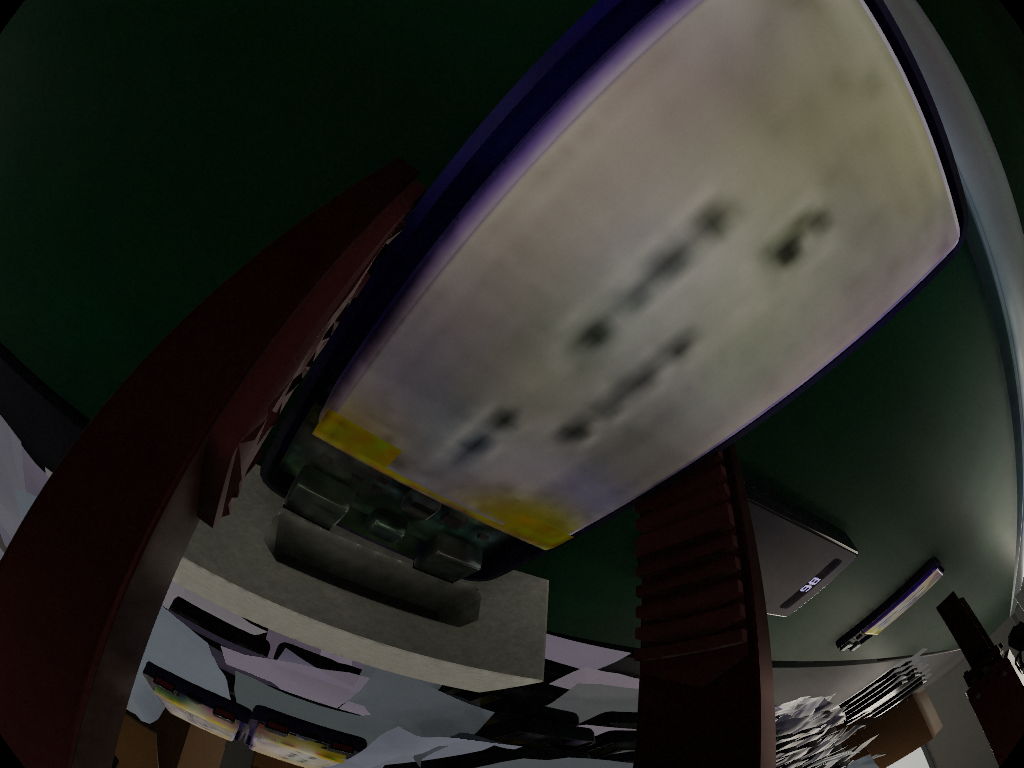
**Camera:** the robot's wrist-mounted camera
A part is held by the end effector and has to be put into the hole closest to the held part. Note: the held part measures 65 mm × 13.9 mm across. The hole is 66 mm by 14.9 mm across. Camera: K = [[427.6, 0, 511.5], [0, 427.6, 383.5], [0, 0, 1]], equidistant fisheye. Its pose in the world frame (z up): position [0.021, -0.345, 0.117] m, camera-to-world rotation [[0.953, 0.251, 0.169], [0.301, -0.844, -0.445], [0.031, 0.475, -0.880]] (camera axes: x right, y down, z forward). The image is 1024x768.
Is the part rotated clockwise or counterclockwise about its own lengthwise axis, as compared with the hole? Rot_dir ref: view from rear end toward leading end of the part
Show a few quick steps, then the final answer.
Across its leading end, its midline runs from (271, 477) to (471, 571)
Matched to the hole, that would run from (272, 473) to (470, 574)
So it's rolled about 2° counterclockwise
=> Counterclockwise
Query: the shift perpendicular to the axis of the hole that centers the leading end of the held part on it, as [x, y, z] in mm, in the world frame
[5.6, -2.4, 4.5]
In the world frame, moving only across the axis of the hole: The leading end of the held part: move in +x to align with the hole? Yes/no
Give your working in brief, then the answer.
Move right ≈ 5.5 mm, along [0.97, -0.20, -0.10]
Move down in the image ≈ 5.3 mm, along [0.05, -0.25, 0.97]
x: 5.5 × 0.97 + 5.3 × 0.05 = 5.6 mm
=> Yes
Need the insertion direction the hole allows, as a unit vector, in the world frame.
[-0.22, -0.95, -0.24]
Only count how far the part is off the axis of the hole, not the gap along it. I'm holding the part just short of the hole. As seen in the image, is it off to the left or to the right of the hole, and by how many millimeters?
To the left, 5.5 mm
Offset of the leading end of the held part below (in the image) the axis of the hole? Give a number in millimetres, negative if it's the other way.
-5.3
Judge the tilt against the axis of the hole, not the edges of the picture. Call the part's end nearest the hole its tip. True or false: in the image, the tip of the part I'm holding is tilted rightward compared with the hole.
False
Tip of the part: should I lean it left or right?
Right.
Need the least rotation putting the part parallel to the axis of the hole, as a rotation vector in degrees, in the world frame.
[3, -3, 9]
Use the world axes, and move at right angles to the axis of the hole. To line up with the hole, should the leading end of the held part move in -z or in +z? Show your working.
Move right ≈ 5.5 mm, along [0.97, -0.20, -0.10]
Move down in the image ≈ 5.3 mm, along [0.05, -0.25, 0.97]
z: 5.5 × -0.1 + 5.3 × 0.97 = 4.6 mm
=> +z
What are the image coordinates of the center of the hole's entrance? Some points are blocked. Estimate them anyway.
(376, 575)
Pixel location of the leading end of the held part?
(376, 531)
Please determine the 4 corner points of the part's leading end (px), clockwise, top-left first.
(280, 458), (472, 553), (469, 589), (262, 496)
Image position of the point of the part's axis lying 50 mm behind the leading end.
(501, 427)
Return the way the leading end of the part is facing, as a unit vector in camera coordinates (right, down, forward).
[-0.64, 0.58, 0.50]
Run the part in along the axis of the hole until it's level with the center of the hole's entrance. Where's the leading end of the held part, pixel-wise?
(360, 554)
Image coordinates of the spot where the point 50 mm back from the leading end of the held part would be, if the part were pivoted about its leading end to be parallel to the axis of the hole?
(458, 416)
